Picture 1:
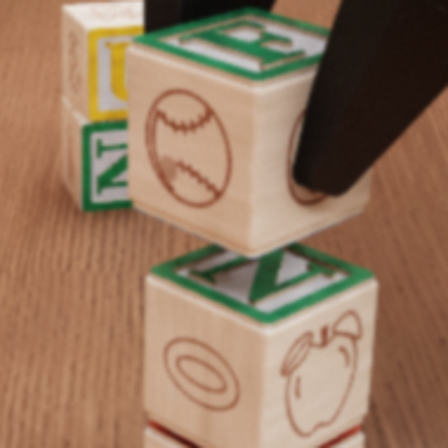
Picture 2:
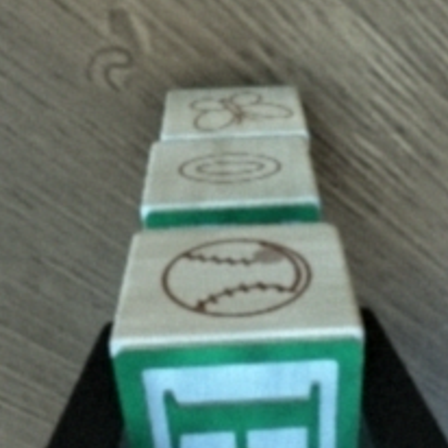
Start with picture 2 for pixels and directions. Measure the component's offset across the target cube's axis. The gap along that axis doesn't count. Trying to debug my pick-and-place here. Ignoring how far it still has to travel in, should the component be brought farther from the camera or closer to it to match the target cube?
Farther
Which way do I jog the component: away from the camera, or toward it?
away
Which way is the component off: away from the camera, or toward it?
toward
